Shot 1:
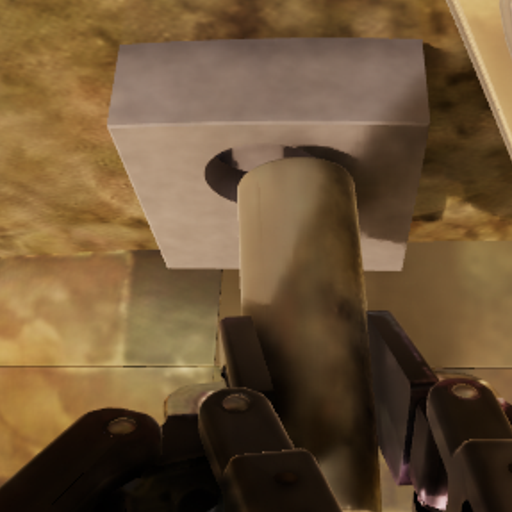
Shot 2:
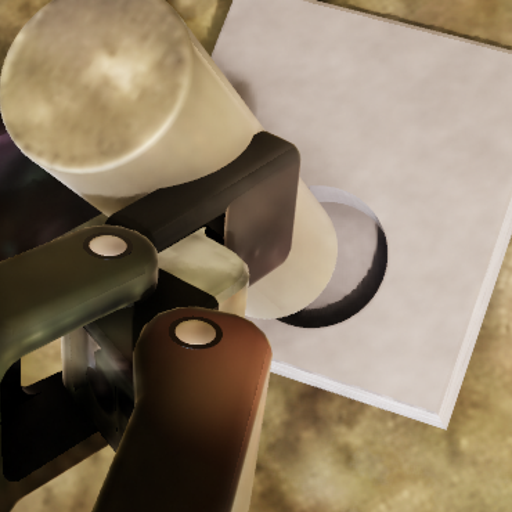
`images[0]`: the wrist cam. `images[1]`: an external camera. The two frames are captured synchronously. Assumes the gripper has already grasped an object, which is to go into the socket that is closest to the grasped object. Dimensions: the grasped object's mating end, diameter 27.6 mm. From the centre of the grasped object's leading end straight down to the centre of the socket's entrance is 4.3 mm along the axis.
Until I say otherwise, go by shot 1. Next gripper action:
Swing the object's rear end 5° left, pivoting on its leading end. Move the object 6.9 mm left and 3.5 mm to the far side. Then push it straight in.

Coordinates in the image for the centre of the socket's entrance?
(266, 177)

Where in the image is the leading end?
(295, 186)

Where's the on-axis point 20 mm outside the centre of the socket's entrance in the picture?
(263, 251)

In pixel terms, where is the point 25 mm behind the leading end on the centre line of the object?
(302, 283)

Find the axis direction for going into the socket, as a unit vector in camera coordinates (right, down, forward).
[0.08, -0.94, 0.33]

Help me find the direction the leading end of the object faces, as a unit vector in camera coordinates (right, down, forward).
[-0.01, -0.94, 0.34]

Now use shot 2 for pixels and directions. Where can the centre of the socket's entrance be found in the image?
(314, 255)

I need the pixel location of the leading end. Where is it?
(272, 253)

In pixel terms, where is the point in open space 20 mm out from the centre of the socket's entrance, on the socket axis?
(293, 226)

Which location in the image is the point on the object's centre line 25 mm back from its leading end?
(229, 211)

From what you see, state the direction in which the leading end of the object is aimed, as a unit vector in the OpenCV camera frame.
[0.21, 0.23, 0.95]

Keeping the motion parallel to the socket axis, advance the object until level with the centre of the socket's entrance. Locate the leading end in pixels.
(276, 259)

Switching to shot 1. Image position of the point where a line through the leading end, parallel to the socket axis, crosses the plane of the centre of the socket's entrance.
(295, 171)
